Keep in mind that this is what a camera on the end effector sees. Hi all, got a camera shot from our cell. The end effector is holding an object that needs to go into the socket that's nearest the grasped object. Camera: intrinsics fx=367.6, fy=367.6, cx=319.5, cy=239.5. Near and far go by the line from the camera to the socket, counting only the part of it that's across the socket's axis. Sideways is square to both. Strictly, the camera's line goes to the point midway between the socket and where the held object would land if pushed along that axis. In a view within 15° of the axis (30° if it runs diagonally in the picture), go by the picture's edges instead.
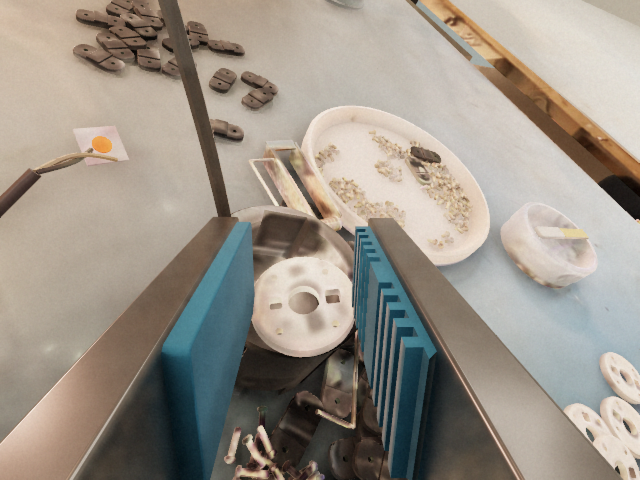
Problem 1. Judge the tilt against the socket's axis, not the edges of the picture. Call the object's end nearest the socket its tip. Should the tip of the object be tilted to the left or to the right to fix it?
The tip should be tilted to the left.
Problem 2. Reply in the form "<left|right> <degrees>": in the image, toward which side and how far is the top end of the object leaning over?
left 17
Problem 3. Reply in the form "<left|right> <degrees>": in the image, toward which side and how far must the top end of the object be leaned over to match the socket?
right 17
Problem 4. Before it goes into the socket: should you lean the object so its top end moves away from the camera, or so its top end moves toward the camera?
away
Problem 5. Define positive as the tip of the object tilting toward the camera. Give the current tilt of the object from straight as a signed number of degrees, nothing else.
-10
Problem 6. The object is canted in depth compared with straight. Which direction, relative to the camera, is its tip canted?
Away from the camera
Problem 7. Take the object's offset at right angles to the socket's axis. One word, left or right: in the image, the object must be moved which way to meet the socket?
left
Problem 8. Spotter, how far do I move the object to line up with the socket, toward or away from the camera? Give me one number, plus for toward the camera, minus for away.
-14 mm
